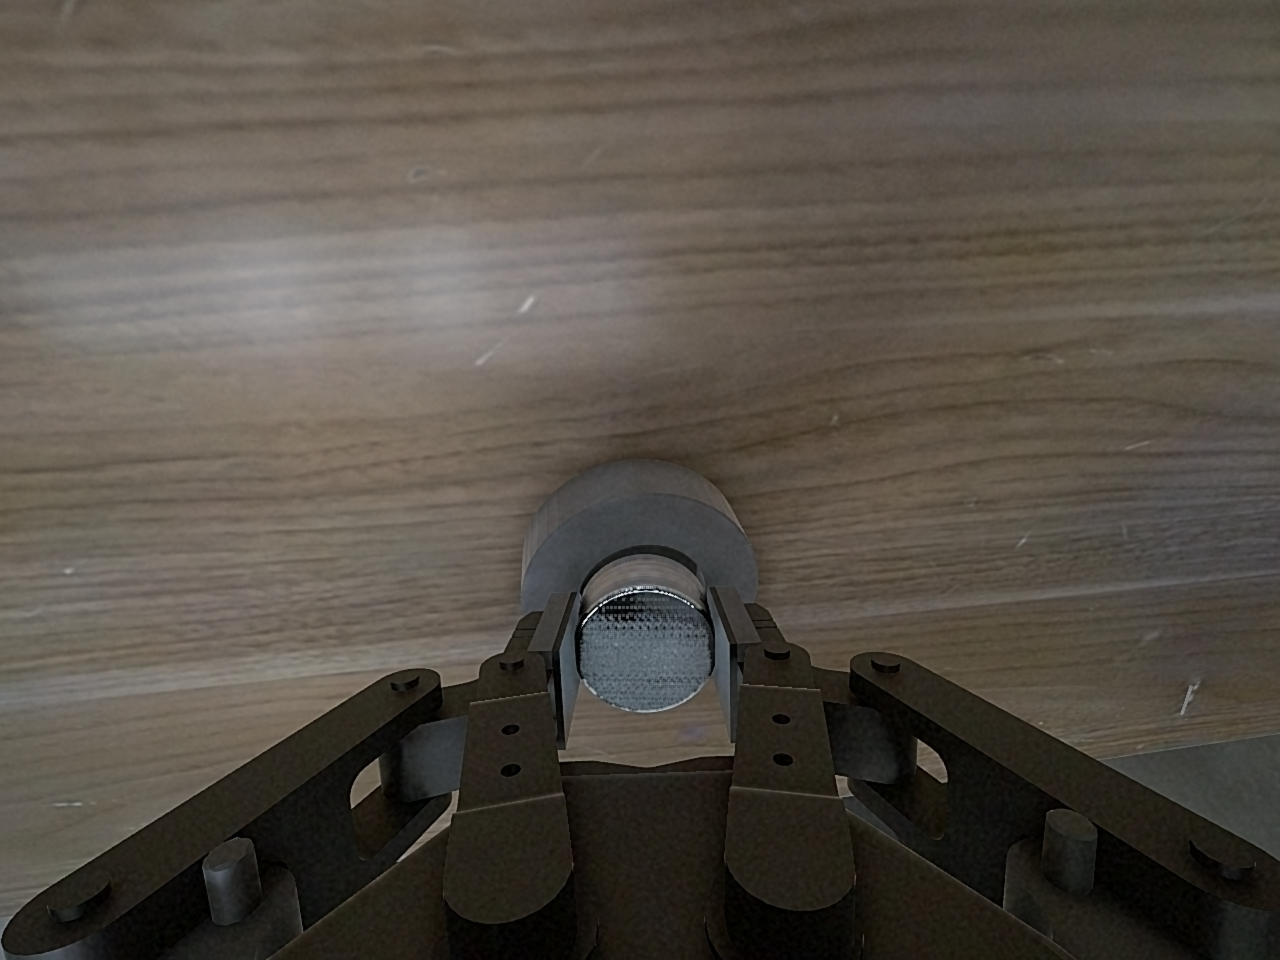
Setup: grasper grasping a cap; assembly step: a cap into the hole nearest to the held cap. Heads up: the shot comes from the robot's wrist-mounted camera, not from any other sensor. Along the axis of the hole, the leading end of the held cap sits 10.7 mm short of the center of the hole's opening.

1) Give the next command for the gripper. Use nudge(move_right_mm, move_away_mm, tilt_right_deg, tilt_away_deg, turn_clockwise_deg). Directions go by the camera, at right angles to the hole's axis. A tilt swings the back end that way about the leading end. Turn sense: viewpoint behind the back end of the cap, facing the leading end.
nudge(0.6, 3.5, 5, 13, 0)
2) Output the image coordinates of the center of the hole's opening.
[642, 598]
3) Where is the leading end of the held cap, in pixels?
[644, 614]
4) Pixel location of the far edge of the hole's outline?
[653, 644]
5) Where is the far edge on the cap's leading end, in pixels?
[655, 669]
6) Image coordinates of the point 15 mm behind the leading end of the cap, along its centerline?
[645, 644]
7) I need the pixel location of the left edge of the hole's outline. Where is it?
[579, 612]
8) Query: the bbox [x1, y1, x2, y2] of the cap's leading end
[579, 554, 708, 670]
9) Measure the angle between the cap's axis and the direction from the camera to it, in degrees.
29 degrees
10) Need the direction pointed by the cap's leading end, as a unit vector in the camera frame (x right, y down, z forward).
[-0.01, -0.29, 0.96]
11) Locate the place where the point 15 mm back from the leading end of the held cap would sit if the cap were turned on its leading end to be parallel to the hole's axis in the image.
[653, 654]
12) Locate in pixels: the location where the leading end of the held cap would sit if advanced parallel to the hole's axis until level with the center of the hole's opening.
[638, 589]
